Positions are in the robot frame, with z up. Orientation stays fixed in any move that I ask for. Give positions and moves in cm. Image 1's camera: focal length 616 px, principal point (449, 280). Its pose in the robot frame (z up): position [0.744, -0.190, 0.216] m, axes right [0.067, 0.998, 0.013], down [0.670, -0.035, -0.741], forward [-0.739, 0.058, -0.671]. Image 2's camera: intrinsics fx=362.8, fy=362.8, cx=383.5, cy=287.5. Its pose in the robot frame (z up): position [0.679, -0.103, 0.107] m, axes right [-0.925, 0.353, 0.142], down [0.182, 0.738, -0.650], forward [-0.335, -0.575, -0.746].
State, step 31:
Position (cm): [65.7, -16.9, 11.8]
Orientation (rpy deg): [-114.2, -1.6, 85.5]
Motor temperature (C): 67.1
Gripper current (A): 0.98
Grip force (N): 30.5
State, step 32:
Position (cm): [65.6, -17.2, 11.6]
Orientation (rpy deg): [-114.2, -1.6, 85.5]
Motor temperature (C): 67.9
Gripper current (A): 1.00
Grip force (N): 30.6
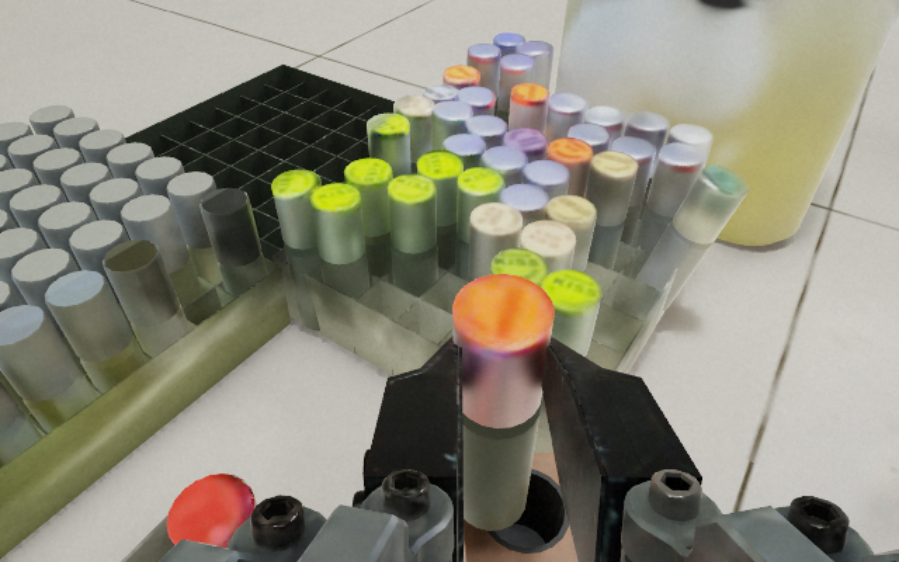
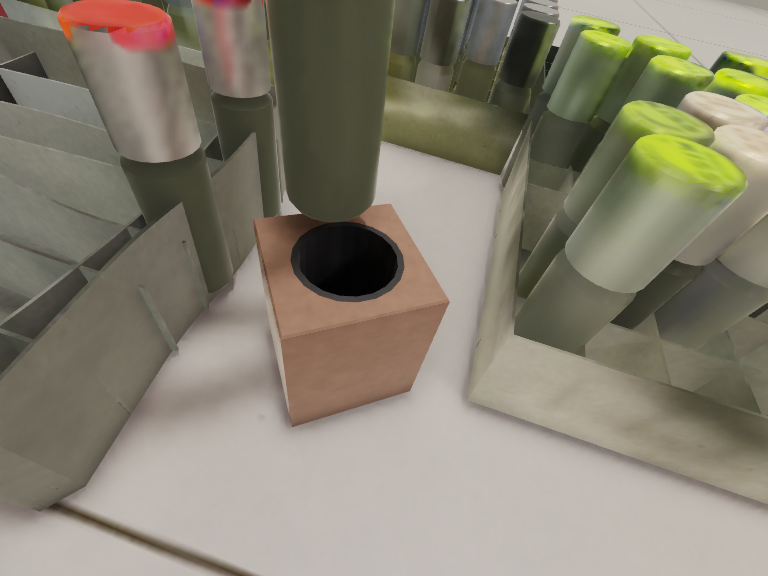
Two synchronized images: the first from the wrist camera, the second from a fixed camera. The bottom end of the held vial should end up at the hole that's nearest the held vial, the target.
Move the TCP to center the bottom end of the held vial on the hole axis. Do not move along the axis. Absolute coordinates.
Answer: [65.5, -16.1, 11.6]
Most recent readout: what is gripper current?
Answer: 1.00 A
